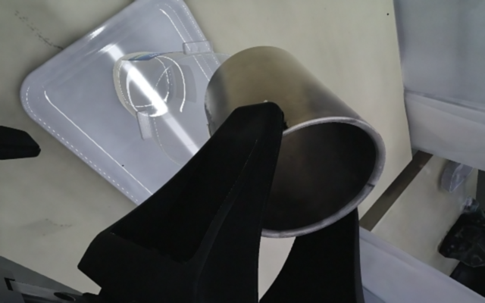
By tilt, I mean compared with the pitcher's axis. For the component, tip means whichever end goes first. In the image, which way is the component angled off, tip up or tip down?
Tip up
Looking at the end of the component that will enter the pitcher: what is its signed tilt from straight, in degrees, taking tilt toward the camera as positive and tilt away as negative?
-10.6°
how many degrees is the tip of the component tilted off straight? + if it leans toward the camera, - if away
-10.6°
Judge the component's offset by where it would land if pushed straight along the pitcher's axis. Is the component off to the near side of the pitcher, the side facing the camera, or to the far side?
far
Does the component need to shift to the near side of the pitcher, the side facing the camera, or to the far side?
near
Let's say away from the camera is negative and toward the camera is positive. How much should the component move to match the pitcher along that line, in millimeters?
+19.4 mm
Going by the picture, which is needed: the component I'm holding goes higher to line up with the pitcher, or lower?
lower
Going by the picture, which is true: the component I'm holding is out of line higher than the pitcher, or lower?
higher
